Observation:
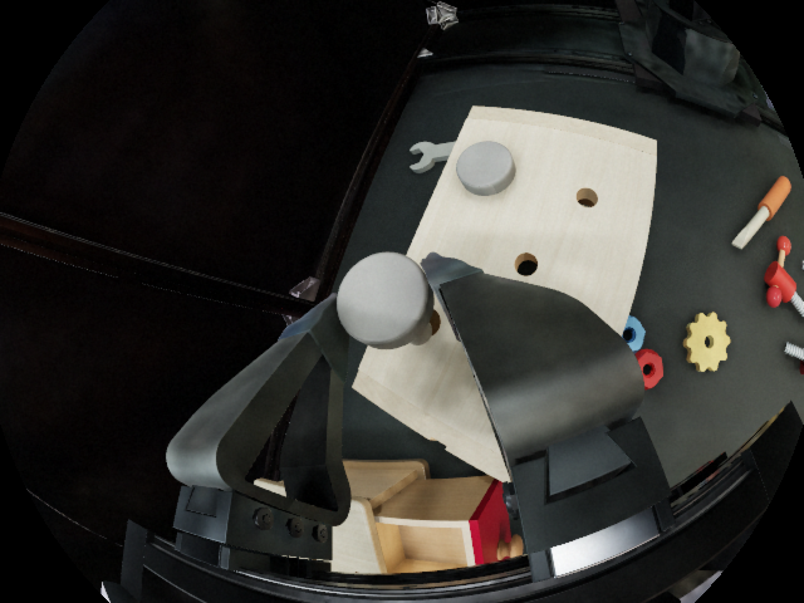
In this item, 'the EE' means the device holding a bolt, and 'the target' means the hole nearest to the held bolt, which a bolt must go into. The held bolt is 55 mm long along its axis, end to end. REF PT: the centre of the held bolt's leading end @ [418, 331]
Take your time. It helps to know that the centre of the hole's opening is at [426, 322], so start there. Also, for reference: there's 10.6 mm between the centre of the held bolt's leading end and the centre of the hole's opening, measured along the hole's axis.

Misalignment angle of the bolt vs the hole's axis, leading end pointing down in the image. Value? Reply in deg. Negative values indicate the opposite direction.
11
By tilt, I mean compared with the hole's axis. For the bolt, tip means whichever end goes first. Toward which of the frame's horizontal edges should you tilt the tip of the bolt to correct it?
Toward the top edge
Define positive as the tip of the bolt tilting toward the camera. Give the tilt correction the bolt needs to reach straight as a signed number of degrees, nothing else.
10
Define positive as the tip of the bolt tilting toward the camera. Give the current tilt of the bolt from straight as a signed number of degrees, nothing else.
-10
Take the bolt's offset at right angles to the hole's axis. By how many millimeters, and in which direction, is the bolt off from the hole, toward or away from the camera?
1.6 mm toward the camera
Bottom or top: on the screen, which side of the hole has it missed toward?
bottom
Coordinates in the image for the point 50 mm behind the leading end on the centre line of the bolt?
[383, 299]
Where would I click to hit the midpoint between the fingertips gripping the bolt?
[382, 281]
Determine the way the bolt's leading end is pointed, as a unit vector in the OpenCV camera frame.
[0.29, 0.32, 0.90]
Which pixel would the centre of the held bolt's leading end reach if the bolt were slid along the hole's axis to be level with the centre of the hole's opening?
[427, 333]
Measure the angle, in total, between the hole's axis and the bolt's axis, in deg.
14°
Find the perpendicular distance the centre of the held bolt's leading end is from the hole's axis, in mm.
6.0 mm
